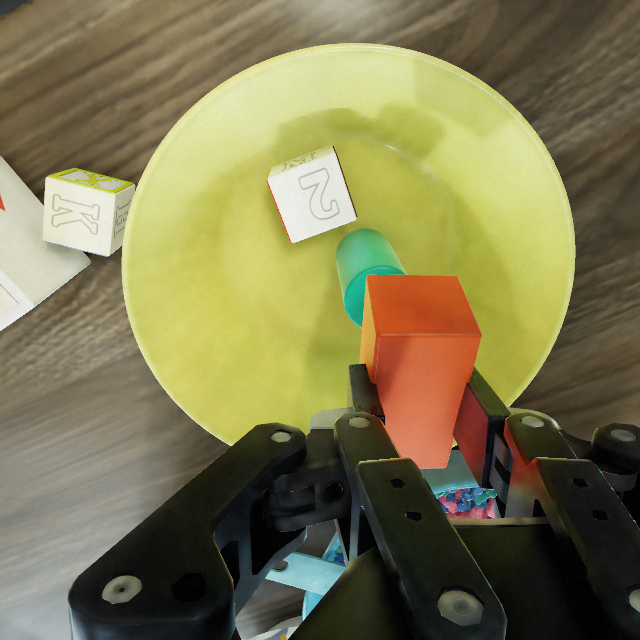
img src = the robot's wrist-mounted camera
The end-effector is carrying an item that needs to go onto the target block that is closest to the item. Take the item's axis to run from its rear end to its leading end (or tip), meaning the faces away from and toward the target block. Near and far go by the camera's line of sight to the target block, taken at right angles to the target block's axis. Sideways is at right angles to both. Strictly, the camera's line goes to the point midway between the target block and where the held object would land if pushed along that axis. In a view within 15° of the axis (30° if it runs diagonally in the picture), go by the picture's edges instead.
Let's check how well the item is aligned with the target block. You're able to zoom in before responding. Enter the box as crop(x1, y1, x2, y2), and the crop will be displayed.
crop(280, 210, 550, 480)
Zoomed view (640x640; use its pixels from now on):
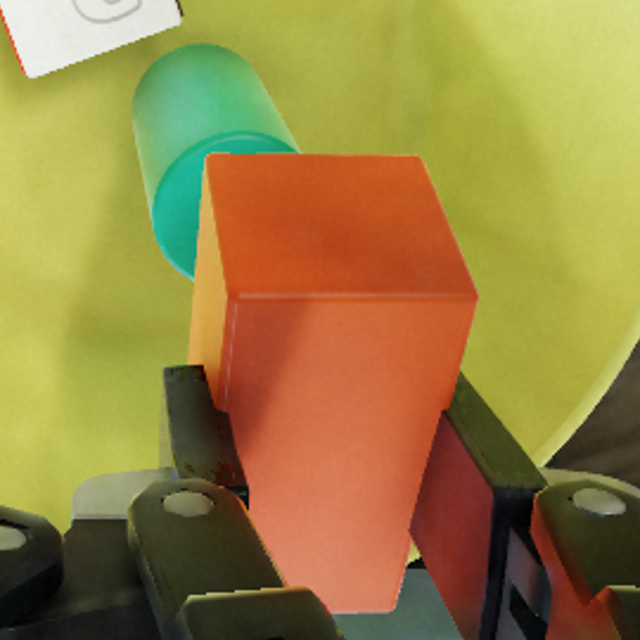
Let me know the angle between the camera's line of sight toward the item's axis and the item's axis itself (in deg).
42°
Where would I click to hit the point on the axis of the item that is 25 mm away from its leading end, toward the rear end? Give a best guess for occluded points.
(314, 448)
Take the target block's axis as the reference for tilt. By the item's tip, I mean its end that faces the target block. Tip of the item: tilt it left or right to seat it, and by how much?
Left by 6°
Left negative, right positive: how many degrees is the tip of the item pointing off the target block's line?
6°
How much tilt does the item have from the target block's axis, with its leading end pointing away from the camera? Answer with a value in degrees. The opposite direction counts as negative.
-14
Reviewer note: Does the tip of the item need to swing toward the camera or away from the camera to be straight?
The tip needs to swing 14° away from the camera.
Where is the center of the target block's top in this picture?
(237, 214)
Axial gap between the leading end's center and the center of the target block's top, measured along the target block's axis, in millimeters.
31.3 mm
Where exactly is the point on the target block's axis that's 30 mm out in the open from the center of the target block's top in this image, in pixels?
(264, 288)
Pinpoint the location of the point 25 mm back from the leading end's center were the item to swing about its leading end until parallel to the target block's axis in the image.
(321, 407)
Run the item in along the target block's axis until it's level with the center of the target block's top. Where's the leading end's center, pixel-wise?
(256, 239)
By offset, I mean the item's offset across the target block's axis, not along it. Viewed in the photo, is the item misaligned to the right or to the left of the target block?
Right
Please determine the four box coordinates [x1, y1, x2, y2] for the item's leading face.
[178, 149, 423, 460]
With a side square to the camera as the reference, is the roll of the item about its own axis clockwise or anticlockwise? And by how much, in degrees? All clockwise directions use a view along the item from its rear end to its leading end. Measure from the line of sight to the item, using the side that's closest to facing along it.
Clockwise, 15°
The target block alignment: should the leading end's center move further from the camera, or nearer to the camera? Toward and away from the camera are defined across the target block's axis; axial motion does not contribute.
Nearer
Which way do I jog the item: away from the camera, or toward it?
toward
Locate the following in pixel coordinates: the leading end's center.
(288, 321)
